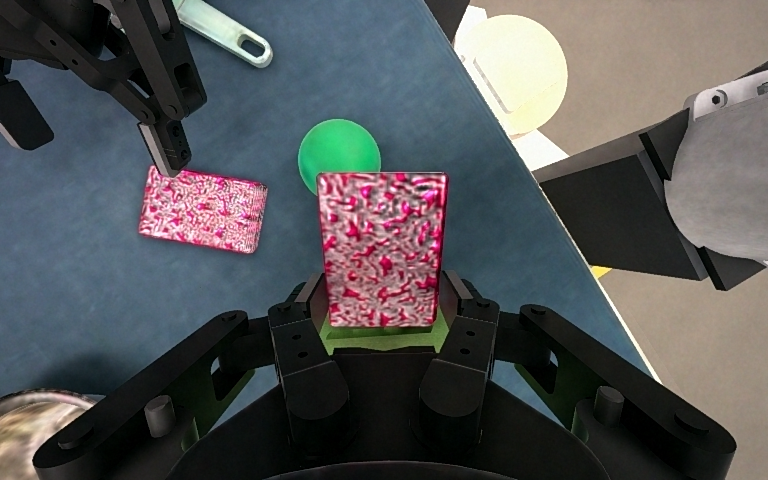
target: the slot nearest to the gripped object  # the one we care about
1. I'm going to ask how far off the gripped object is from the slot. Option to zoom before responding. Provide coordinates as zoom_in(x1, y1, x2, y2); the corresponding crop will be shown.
zoom_in(280, 130, 530, 380)
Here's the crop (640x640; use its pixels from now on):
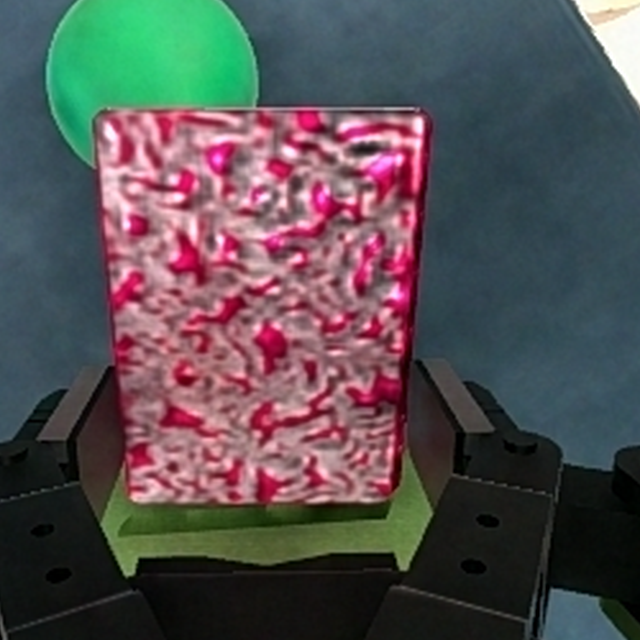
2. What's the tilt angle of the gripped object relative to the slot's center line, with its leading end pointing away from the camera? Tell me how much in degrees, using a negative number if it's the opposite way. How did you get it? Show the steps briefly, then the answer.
Leading end at (266, 500)
50 mm back along its center line: (265, 303)
If it were straight, that would be at (261, 313)
The difference has a component of 10.2 px further from the camera
At about 2.64 px/mm, that's 10.2 / 2.64 = 3.9 mm
Its rear end leans asin(3.9 / 50) = 4° that way, so its leading end points nearer to the camera
=> -4
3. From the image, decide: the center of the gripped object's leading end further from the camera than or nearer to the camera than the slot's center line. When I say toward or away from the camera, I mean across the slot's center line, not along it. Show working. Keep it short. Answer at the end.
Leading end at (266, 500), slot at (258, 516)
Gap along the axis ≈ 2.5 mm
Pushed straight in, it lands at (266, 508)
Its miss has a component of 7.4 px further from the camera
Scale that way ≈ 3.35 px/mm
Offset = 7.4 / 3.35 = 2.2 mm
=> Further
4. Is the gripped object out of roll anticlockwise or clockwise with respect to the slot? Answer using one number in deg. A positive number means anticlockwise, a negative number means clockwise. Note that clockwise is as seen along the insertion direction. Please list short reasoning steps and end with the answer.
Across its leading end, its midline runs from (137, 502) to (394, 499)
Matched to the slot, that would run from (136, 507) to (393, 494)
So it's rolled about 3° clockwise
=> -3
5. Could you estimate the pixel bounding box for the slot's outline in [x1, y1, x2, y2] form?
[117, 497, 392, 537]
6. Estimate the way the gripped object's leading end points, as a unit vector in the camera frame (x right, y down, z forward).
[0.00, 0.91, 0.42]
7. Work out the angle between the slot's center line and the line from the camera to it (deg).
43 degrees
